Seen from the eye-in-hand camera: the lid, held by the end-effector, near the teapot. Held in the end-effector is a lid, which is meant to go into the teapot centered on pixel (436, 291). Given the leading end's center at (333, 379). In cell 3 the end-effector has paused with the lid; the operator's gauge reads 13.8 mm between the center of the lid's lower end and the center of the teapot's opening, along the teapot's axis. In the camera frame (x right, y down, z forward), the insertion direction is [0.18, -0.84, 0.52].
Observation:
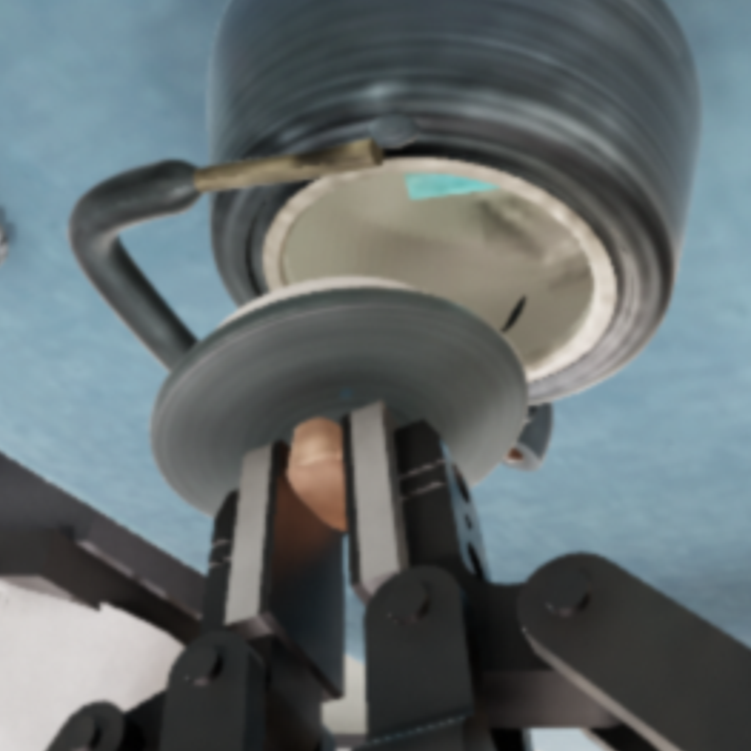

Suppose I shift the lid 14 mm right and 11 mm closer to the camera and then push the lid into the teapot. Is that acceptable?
Not yet. Tilt the lid's back end 17° left and 9° farther from the camera, pivoting on its leading end. Then make that move, and guide it straight in.
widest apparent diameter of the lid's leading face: 286 px
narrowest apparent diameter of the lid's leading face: 184 px
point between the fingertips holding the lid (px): (342, 494)
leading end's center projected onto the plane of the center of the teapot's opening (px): (347, 315)
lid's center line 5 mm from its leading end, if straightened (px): (327, 404)
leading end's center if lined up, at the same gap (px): (426, 358)
